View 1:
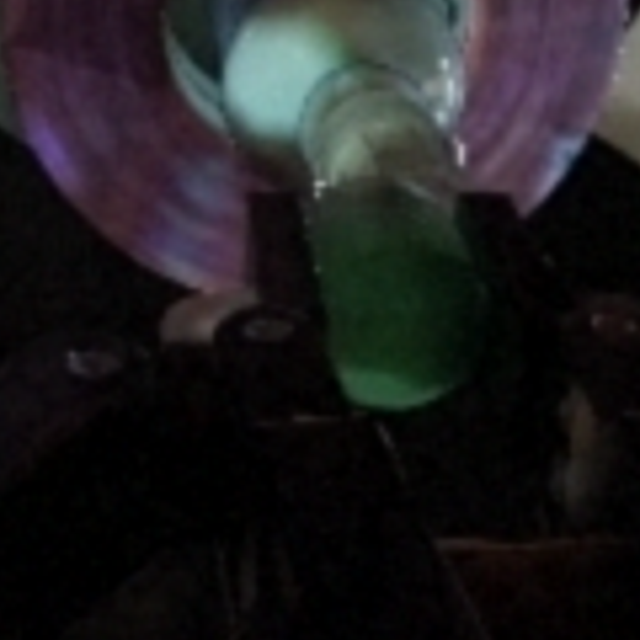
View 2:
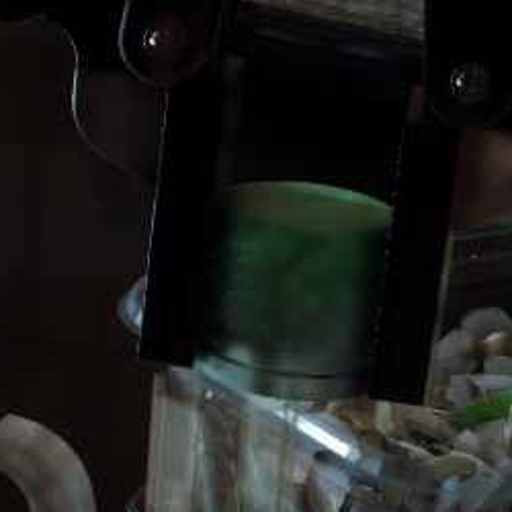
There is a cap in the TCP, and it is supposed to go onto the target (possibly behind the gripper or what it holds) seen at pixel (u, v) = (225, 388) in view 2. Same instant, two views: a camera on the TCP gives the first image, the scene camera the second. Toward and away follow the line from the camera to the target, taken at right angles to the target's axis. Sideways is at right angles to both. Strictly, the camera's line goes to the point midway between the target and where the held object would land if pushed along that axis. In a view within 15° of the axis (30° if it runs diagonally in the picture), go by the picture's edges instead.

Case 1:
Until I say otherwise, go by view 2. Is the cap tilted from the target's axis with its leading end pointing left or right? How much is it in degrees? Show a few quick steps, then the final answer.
Leading end at (288, 368)
20 mm back along its center line: (304, 225)
If it were straight, that would be at (300, 225)
The difference has a component of 4.1 px right
At about 7.68 px/mm, that's 4.1 / 7.68 = 0.5 mm
Its back end leans asin(0.5 / 20) = 1° that way, so its leading end points left
Answer: Left, 1 degree

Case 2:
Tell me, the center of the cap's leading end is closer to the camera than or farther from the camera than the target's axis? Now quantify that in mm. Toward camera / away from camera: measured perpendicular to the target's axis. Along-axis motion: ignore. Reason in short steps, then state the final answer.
View 2: leading end at (288, 368), target at (225, 388)
View 1: leading end at (370, 251), target at (419, 226)
Let g be the gap along the axis, d the offset away from view 2's camera, and s the offset to the right in view 2
s ≈ 8.1 mm
In view 2 it looks 3.4 mm out along the axis: 0.93 g + 0.36 d = 3.4
In view 1 it looks 0.0 mm out along the axis: 0.47 g + 0.81 d - 0.34 s = 0.0
Solving: g = 3.0 mm, d = 1.6 mm
Answer: Farther, 1.6 mm
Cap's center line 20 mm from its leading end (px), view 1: (395, 320)
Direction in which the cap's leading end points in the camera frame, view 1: [-0.06, -0.34, 0.94]
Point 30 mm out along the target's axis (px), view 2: (242, 172)
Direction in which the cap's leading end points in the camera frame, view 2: [-0.08, 0.94, 0.32]
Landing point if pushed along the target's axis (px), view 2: (286, 389)
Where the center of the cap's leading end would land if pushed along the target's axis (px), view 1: (366, 242)
